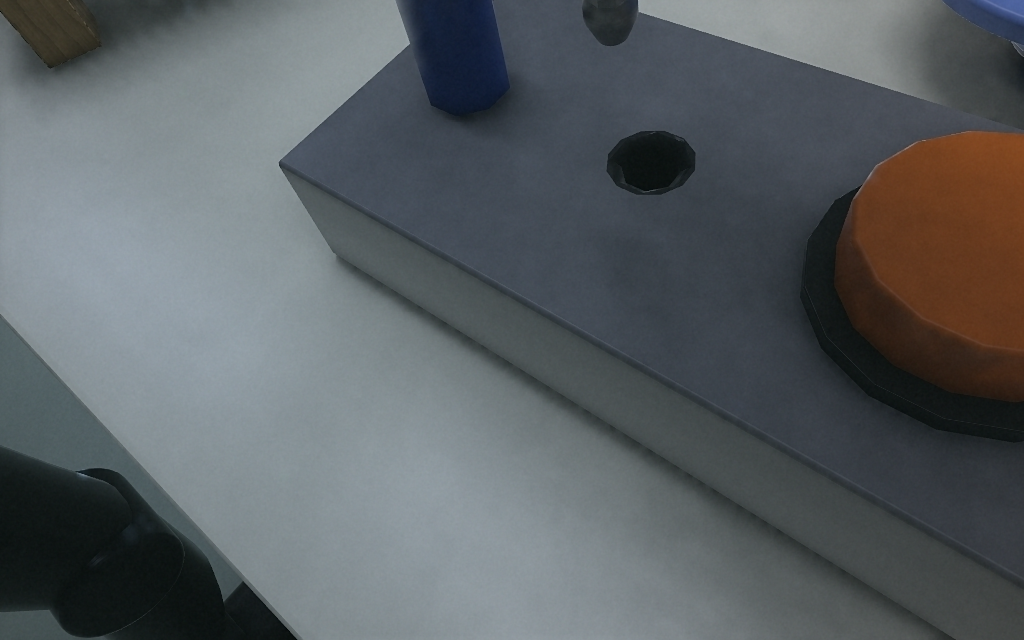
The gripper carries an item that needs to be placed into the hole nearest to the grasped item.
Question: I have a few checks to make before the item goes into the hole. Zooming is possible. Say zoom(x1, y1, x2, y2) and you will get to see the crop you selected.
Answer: zoom(510, 0, 770, 260)
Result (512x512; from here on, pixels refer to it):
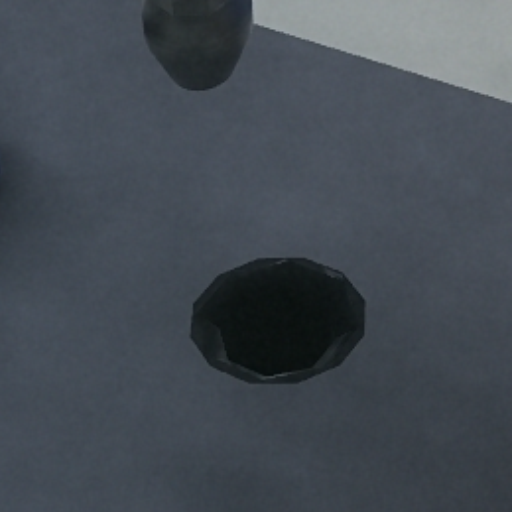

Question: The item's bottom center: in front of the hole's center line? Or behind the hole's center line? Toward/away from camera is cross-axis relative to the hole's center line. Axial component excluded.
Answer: behind

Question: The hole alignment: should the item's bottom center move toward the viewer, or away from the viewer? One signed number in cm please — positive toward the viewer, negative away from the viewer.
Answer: +0.42

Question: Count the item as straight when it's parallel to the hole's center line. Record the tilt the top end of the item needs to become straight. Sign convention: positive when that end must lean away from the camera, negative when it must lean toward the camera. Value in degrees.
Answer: 7.1°

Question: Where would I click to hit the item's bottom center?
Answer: (202, 68)

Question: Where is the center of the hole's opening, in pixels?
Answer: (277, 318)

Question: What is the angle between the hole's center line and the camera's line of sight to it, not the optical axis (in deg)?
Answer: 44.1

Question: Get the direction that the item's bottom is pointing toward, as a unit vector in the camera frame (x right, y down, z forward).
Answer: [0.20, 0.41, 0.89]

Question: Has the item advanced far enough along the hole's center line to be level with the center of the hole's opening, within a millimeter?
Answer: no

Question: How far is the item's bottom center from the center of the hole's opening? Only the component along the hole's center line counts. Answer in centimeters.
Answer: 2.31 cm

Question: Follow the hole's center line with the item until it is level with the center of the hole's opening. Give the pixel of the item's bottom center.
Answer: (215, 288)

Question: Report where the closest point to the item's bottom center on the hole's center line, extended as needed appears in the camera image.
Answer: (275, 97)

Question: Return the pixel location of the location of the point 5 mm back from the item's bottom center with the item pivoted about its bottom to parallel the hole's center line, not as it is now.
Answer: (199, 10)

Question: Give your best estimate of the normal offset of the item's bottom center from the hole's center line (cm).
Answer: 0.68
